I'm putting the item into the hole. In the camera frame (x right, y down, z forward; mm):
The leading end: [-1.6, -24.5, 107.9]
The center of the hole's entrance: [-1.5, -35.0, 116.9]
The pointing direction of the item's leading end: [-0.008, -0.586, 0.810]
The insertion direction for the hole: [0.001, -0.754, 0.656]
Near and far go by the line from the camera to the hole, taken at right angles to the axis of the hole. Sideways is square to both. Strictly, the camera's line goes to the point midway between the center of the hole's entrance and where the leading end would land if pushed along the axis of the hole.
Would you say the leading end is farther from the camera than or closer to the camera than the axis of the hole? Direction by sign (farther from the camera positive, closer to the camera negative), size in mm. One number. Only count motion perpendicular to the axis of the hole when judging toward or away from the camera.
0.0

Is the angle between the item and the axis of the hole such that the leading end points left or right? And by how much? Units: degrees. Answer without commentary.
0°

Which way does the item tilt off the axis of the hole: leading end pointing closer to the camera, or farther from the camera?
farther
